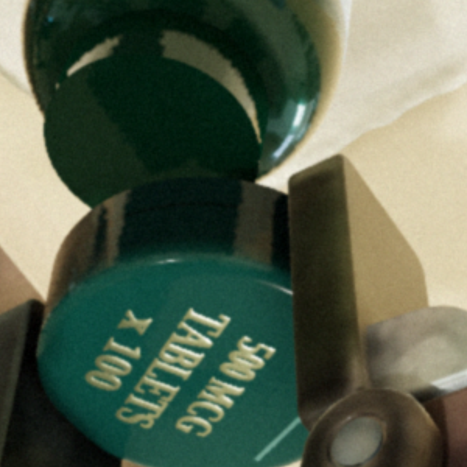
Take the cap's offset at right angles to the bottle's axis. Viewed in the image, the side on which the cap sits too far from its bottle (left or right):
Right
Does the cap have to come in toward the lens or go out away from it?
in
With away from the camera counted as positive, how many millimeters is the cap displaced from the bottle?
1.4 mm
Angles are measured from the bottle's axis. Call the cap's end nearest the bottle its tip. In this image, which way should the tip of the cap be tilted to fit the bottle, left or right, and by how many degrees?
Right, 5 degrees
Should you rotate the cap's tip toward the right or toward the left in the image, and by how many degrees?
Toward the right, 5°
